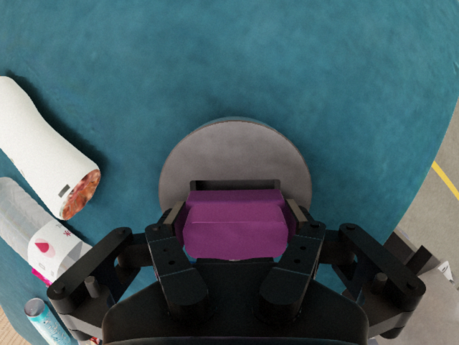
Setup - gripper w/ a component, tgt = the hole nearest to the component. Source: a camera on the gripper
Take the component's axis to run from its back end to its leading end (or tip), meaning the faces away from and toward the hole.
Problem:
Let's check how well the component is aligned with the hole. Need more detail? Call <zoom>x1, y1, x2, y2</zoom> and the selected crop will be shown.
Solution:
<zoom>140, 120, 320, 300</zoom>
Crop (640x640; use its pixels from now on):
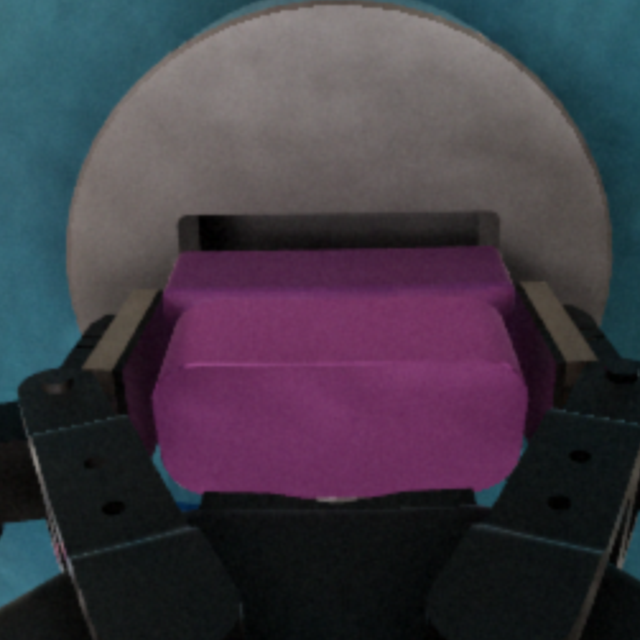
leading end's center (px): (339, 319)
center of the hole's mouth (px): (339, 288)
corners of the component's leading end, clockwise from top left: (176, 250), (500, 245), (488, 378), (191, 383)
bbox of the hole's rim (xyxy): [176, 210, 500, 356]
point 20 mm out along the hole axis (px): (340, 334)
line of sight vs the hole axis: 25.3°
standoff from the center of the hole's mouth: 2.6 mm
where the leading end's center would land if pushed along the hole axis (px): (339, 313)
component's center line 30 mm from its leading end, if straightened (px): (339, 398)
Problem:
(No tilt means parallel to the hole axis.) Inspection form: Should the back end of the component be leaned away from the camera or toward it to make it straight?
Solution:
The back end should be leaned 3.0° toward the camera.
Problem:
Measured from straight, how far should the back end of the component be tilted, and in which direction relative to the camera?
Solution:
3.0°, toward the camera
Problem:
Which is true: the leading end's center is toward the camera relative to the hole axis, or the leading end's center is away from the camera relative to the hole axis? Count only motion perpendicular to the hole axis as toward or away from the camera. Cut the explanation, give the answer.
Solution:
away
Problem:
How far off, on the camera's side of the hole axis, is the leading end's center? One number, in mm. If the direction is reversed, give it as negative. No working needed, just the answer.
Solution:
-5.9
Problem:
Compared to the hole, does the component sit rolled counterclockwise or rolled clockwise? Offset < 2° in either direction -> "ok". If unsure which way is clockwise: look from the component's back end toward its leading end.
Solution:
ok
